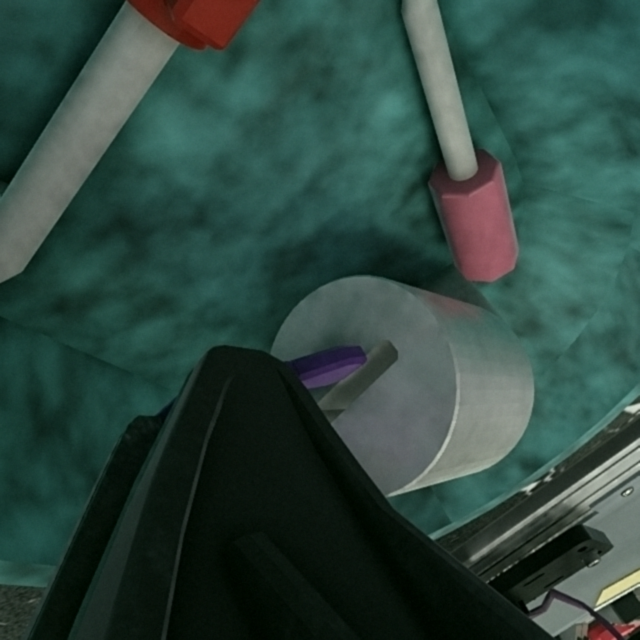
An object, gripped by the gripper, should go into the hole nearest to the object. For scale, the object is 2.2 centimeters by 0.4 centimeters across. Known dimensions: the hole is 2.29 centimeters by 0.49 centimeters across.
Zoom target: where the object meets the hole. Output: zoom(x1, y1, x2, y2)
zoom(210, 300, 450, 540)
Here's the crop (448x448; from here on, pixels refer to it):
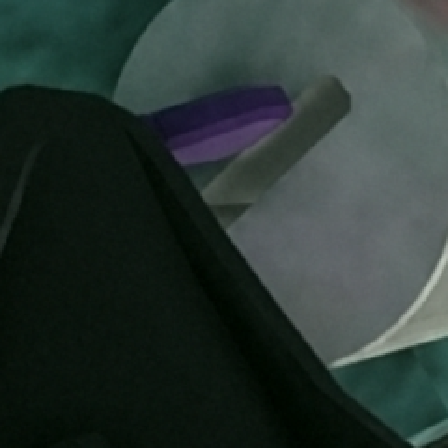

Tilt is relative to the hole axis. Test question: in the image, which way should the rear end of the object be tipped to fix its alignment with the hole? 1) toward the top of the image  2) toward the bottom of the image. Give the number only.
1

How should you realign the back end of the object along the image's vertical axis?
Tilt it up

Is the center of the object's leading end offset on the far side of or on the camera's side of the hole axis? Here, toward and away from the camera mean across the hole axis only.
Far side

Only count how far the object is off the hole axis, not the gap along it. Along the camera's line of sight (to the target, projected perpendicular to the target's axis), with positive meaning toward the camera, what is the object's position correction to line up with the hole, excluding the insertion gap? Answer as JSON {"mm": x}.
{"mm": 4}

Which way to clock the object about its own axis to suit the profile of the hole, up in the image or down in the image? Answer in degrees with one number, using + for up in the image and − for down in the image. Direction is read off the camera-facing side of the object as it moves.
8

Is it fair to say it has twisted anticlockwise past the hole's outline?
No
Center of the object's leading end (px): [213, 154]
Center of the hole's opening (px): [265, 160]
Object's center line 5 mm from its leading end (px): [185, 158]
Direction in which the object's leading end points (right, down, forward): [0.55, -0.01, 0.83]
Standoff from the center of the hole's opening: 3 mm
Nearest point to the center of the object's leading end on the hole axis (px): [248, 160]
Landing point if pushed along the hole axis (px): [231, 154]
